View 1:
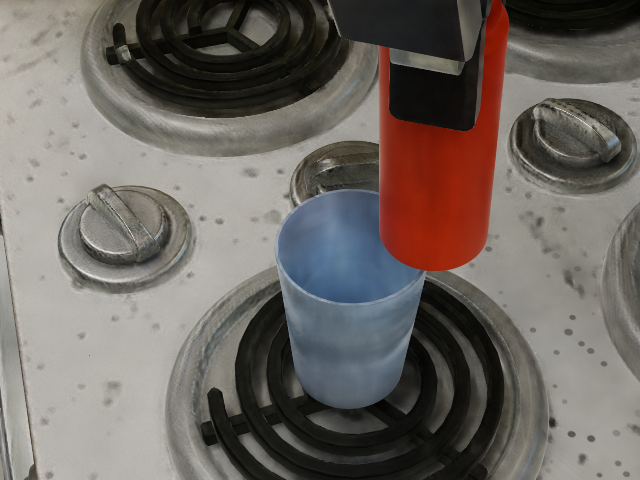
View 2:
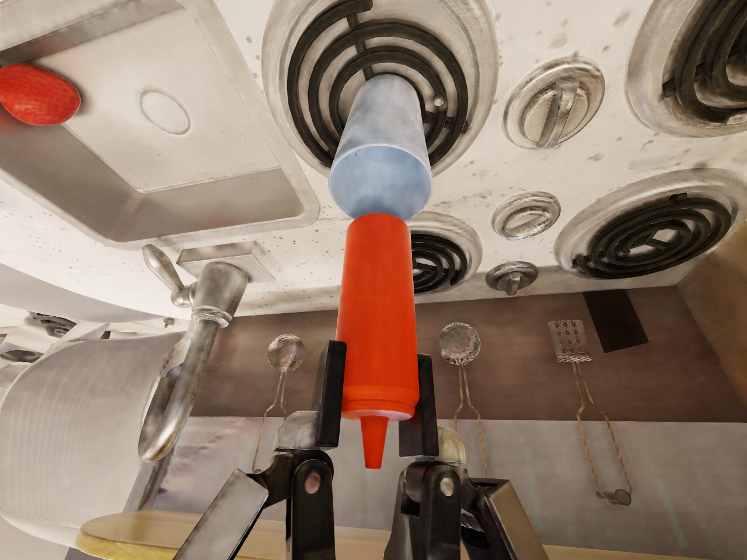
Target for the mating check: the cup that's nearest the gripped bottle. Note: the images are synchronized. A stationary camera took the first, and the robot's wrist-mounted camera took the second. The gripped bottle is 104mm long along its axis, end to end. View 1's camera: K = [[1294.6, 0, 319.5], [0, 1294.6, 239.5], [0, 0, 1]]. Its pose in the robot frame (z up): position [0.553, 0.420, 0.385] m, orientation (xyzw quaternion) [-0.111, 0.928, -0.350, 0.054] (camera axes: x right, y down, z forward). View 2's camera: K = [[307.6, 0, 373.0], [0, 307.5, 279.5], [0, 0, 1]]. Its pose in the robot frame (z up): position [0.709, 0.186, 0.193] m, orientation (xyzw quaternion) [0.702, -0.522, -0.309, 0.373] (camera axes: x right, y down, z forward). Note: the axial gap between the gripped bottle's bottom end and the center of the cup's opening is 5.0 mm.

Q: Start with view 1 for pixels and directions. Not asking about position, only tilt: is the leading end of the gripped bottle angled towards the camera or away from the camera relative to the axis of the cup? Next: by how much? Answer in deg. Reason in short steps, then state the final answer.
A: If it were straight, the gripped bottle would be seen about 42° from end-on
It's seen about 43° from end-on
Its rear end leans 43 - 42 = 1° away from the camera, so its leading end points towards the camera
=> 1° towards
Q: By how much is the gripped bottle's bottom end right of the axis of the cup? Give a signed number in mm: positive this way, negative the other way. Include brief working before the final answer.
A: Leading end at x=433, y=233, cup at x=352, y=245
Gap along the axis ≈ 5.0 mm
Pushed straight in, it lands at x=432, y=244
Its miss has a component of 79.9 px right
Scale that way ≈ 3.23 px/mm
Offset = 79.9 / 3.23 = 24.7 mm
=> 24.7
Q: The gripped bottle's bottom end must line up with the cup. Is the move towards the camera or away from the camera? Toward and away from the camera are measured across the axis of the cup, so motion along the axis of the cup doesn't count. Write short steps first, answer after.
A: View 1: leading end at x=433, y=233, cup at x=352, y=245
View 2: leading end at x=378, y=234, cup at x=380, y=190
Let g be the gap along the axis, d the offset away from view 1's camera, and s the offset to the right in view 1
s ≈ 24.7 mm
In view 1 it looks 3.7 mm out along the axis: 0.66 g + 0.75 d - 0.04 s = 3.7
In view 2 it looks 0.2 mm across the axis (right is positive): 1.0 d - 0.06 s = 0.2
Solving: g = 5.2 mm, d = 1.7 mm
=> towards
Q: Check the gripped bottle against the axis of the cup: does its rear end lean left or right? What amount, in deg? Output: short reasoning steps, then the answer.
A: Leading end at x=433, y=233
30 mm back along its center line: x=436, y=162
If it were straight, that would be at x=437, y=164
The difference has a component of 1.0 px left
At about 3.46 px/mm, that's 1.0 / 3.46 = 0.3 mm
Its rear end leans asin(0.3 / 30) = 1° that way, so its leading end points right
=> 1° left
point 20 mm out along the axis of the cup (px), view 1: x=352, y=201
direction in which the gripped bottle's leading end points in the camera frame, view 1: [0.03, 0.68, 0.74]
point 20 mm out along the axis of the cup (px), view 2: x=378, y=222
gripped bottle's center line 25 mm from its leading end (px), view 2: x=377, y=274
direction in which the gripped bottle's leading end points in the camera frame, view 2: [0.03, -0.84, 0.54]
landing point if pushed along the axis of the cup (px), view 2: x=378, y=226
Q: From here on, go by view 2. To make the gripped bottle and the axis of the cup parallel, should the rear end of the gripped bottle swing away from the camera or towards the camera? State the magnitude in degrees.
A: 1° away
